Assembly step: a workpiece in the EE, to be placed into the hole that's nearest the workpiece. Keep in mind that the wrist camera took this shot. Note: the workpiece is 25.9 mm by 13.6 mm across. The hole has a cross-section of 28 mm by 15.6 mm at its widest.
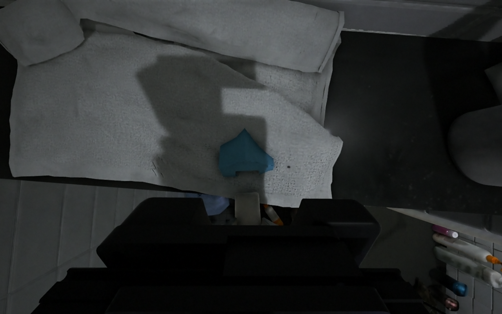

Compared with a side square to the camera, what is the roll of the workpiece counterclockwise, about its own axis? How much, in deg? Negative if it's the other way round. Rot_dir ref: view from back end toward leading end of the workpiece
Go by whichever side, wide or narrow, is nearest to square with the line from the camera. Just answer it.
6
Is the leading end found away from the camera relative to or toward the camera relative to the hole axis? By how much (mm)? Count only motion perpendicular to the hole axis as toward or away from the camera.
Unclear from this view: probably between 1.0 mm away and 14.0 mm away. I'd look again from closer, or from another side.
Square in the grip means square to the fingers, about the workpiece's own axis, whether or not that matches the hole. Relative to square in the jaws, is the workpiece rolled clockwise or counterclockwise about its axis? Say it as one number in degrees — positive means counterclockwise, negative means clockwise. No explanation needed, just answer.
6
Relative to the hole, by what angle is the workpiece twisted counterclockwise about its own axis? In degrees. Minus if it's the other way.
3
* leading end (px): [247, 193]
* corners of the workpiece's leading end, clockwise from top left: [235, 193], [257, 191], [258, 194], [237, 196]
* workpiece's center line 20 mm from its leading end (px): [247, 212]
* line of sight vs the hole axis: 68°
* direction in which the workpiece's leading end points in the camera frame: [-0.06, -0.86, 0.50]
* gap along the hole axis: 21.7 mm
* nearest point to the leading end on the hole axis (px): [247, 192]
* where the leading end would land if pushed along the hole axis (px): [246, 175]
